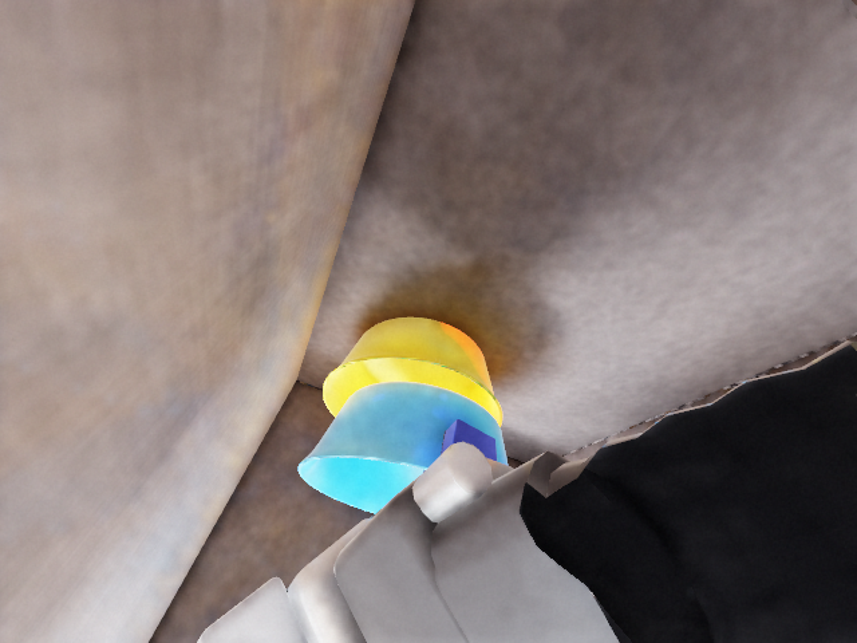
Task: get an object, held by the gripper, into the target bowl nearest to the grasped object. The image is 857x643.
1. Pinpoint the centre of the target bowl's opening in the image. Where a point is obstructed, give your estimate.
(410, 413)
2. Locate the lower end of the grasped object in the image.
(422, 420)
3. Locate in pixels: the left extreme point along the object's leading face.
(351, 405)
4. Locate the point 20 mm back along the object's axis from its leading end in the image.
(416, 452)
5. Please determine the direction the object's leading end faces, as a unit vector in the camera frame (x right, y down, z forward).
[0.18, -0.71, 0.68]
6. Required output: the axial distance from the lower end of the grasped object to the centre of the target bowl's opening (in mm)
6.2
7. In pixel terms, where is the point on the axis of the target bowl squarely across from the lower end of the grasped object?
(409, 422)
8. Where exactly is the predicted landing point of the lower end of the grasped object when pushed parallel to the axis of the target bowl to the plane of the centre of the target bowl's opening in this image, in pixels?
(424, 411)
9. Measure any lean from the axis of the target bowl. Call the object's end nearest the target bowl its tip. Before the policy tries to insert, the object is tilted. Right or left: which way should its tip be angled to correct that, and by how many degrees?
Left, 2.5 degrees
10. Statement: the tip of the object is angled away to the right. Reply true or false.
true
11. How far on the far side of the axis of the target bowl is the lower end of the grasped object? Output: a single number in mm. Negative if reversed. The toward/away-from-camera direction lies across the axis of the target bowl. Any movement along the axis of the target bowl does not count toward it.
-4.9
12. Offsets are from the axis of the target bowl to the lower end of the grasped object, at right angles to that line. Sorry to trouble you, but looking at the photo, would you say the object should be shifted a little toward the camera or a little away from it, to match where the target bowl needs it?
away
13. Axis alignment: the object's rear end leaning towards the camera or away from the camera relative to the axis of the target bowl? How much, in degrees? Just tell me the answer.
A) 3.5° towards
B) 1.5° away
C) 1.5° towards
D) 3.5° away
D
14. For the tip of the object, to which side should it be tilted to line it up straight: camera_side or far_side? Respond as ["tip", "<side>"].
["tip", "far_side"]
